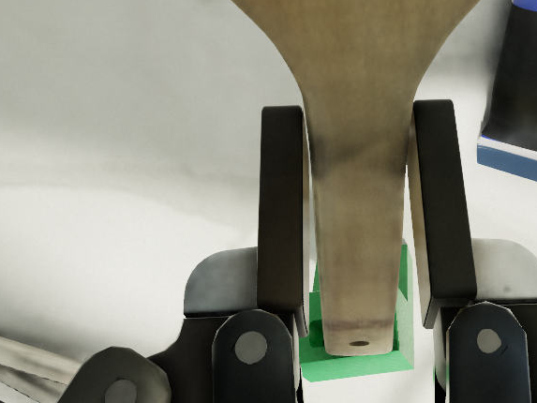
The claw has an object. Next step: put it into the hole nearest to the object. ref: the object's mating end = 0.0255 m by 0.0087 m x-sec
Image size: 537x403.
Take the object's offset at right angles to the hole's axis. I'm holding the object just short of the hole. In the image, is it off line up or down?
down

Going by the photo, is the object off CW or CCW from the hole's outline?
It's off 2° CW.

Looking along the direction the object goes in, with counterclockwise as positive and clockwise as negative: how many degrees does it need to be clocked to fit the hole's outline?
2°

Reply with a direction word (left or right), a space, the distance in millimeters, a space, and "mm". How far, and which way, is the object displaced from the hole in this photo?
right 7.2 mm

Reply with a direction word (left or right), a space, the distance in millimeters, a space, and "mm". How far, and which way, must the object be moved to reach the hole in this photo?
left 7.2 mm

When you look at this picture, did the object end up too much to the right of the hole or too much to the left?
right

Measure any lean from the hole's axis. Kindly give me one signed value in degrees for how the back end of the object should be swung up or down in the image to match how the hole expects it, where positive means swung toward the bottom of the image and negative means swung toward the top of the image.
-2°

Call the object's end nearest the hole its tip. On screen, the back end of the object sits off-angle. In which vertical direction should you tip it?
Up

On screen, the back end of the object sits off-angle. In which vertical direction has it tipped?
Down

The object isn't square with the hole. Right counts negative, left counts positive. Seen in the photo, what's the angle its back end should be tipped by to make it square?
15°
